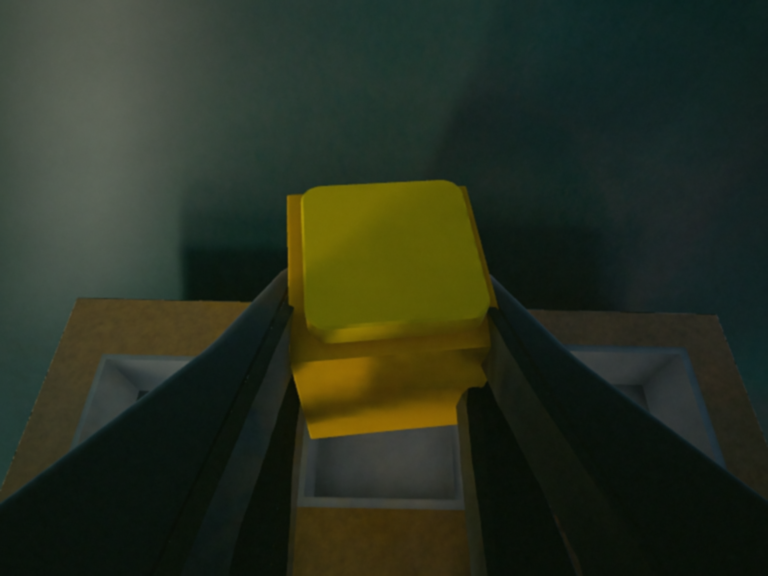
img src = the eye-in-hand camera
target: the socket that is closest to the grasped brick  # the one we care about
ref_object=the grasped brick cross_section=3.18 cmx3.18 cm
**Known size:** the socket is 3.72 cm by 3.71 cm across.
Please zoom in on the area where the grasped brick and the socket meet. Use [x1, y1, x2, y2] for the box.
[140, 106, 610, 576]
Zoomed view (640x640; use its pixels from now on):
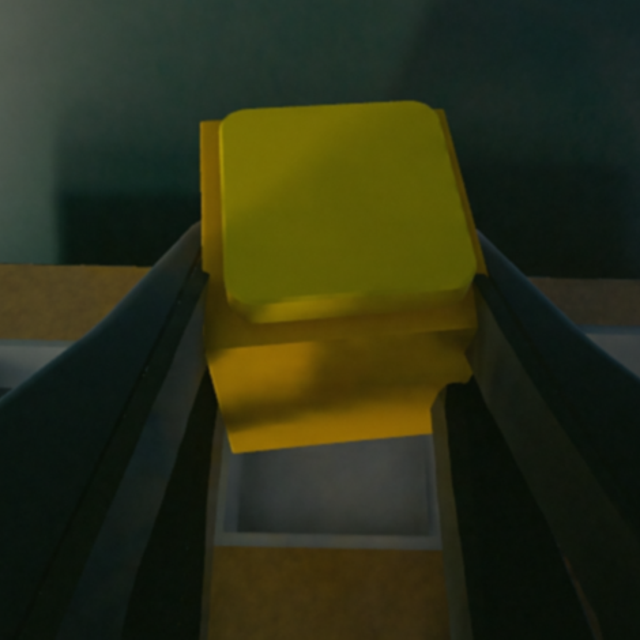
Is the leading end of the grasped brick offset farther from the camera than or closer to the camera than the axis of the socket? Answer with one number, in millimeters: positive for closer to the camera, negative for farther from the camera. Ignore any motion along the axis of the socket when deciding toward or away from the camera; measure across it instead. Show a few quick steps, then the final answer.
Leading end at (325, 347), socket at (337, 422)
Gap along the axis ≈ 15.2 mm
Pushed straight in, it lands at (324, 381)
Its miss has a component of 39.9 px farther from the camera
Scale that way ≈ 5.34 px/mm
Offset = 39.9 / 5.34 = 7.5 mm
=> -7.5
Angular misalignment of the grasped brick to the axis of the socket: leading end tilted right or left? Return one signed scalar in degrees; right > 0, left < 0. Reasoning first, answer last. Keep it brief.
Leading end at (325, 347)
30 mm back along its center line: (335, 252)
If it were straight, that would be at (330, 251)
The difference has a component of 4.5 px right
At about 7.83 px/mm, that's 4.5 / 7.83 = 0.6 mm
Its rear end leans asin(0.6 / 30) = 1° that way, so its leading end points left
=> -1
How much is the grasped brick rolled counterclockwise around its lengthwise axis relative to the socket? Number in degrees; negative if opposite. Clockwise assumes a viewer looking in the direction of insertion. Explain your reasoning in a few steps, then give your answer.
Across its leading end, its midline runs from (228, 355) to (420, 339)
Matched to the socket, that would run from (229, 344) to (421, 350)
So it's rolled about 7° counterclockwise
=> 7
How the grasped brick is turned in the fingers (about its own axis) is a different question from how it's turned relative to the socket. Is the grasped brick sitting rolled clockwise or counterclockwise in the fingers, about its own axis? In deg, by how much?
7° counterclockwise
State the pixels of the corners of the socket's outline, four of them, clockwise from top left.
(242, 325), (435, 330), (450, 536), (222, 532)
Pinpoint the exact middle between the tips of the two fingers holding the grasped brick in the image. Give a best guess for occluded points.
(336, 267)
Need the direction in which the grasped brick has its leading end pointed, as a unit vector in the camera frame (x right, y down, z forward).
[-0.05, 0.53, 0.85]
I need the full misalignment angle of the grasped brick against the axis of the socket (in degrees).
1
